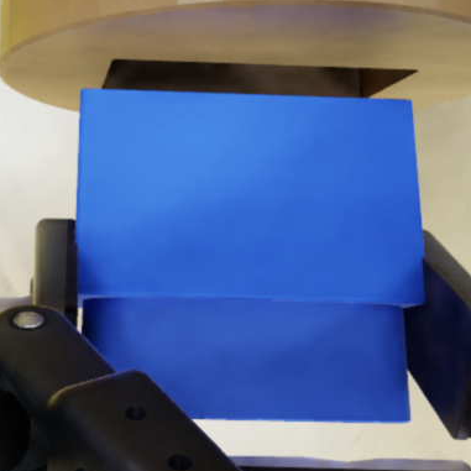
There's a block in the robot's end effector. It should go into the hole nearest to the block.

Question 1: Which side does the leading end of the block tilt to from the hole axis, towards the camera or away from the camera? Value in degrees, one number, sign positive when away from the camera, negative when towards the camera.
7

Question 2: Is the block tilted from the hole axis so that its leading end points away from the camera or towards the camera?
Away

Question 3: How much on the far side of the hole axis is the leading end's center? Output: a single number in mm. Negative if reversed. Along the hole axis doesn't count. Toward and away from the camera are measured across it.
-12

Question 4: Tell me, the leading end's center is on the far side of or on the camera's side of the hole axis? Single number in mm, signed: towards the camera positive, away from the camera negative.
12

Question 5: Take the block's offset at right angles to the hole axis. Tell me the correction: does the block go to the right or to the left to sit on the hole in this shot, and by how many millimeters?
To the right, 3 millimeters

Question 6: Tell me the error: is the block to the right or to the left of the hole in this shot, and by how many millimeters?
To the left, 3 millimeters

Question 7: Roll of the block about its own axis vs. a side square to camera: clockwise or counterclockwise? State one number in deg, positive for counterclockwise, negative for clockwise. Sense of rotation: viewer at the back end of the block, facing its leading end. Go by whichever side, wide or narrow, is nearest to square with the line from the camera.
-10

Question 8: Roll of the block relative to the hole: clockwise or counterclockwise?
Counterclockwise

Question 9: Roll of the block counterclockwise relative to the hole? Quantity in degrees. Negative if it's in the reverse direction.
3

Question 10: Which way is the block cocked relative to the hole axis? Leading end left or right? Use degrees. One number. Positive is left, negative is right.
0
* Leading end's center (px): (233, 117)
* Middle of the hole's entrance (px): (249, 82)
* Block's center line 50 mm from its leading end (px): (238, 370)
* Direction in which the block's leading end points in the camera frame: [0.02, -0.96, 0.29]
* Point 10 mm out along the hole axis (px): (250, 126)
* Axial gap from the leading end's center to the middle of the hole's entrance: 10 mm
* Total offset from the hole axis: 12 mm
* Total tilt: 7°
